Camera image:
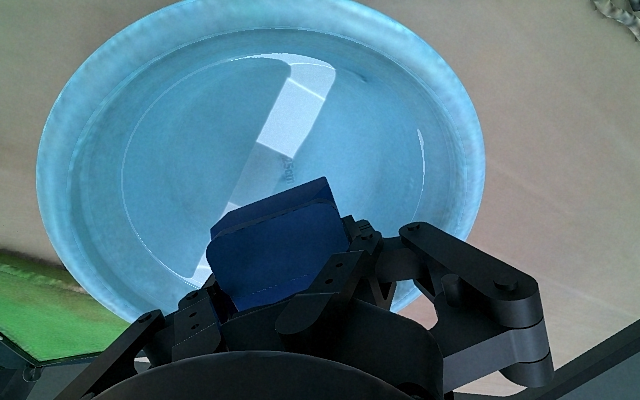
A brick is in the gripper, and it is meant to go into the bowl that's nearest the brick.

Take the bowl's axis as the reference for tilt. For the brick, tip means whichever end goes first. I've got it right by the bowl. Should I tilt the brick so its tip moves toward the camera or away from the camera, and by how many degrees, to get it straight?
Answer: Tip toward the camera, 22°
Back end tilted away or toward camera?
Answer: toward
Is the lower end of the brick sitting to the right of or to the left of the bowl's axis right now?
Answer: Right
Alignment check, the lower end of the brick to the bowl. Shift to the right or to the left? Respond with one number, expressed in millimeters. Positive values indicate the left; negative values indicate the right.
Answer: 2.1
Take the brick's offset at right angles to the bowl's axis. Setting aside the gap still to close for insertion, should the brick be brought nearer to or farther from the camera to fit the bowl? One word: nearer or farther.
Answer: farther
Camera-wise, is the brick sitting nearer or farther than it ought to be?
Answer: nearer
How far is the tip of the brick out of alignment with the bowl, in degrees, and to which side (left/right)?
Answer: 6 degrees, right
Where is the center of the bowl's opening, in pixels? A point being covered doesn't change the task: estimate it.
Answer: (288, 228)
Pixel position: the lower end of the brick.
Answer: (293, 242)
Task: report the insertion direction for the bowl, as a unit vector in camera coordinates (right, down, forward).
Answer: [-0.17, -0.55, 0.82]
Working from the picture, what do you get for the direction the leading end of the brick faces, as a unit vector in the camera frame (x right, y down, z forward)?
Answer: [-0.04, -0.22, 0.98]
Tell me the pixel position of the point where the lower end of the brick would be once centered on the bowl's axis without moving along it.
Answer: (290, 245)
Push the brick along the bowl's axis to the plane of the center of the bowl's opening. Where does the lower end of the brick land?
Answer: (291, 226)
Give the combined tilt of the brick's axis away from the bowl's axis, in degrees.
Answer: 23°
